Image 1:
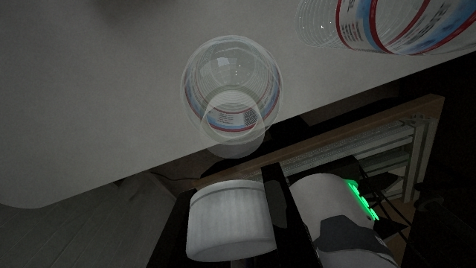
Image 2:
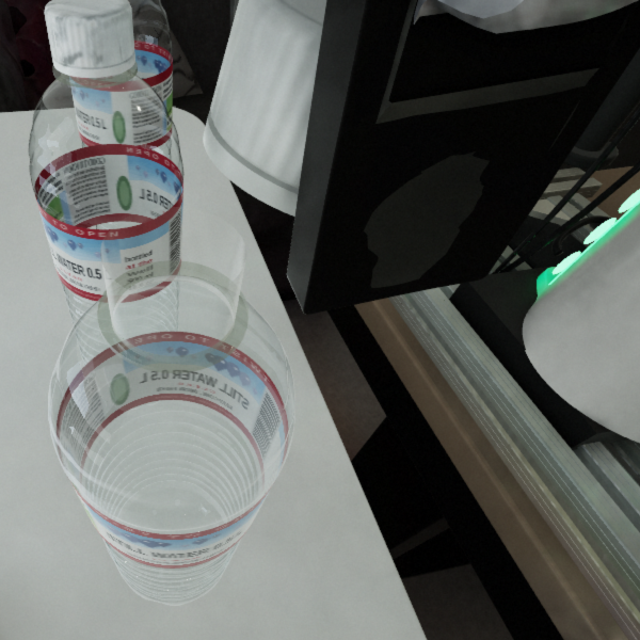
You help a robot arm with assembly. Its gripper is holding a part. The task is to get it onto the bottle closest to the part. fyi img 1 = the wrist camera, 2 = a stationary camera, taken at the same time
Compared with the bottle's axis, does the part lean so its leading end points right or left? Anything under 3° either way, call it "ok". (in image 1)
left
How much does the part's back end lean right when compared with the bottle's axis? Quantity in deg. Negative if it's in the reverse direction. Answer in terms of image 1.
5.1
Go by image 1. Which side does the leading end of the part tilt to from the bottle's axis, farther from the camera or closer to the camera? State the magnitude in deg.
closer, 11.1°
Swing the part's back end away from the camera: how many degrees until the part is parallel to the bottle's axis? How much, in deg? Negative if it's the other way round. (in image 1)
-11.1
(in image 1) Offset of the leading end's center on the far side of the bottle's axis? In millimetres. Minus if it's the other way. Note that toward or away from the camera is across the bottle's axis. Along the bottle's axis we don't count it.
17.8
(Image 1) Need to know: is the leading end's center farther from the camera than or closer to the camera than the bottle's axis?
farther
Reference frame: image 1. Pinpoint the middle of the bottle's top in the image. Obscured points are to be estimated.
(232, 118)
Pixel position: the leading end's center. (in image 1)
(232, 201)
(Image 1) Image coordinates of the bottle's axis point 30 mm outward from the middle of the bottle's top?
(233, 164)
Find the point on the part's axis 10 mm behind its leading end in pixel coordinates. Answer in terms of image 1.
(235, 234)
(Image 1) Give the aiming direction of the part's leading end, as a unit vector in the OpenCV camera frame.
[-0.12, -0.68, 0.73]
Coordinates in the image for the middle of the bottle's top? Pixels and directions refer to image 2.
(173, 308)
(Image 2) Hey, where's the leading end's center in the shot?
(307, 165)
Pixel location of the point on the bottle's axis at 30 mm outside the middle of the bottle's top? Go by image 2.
(174, 142)
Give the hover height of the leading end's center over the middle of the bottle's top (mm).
29.3 mm
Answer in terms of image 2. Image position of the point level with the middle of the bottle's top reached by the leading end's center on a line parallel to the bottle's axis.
(264, 325)
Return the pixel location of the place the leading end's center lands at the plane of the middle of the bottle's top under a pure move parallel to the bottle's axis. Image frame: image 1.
(232, 149)
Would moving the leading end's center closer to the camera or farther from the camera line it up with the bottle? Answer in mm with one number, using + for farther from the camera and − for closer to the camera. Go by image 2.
1.8
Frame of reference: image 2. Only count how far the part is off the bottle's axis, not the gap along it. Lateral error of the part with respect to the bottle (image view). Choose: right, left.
Right
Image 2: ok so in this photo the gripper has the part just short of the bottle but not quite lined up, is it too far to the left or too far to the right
too far to the right
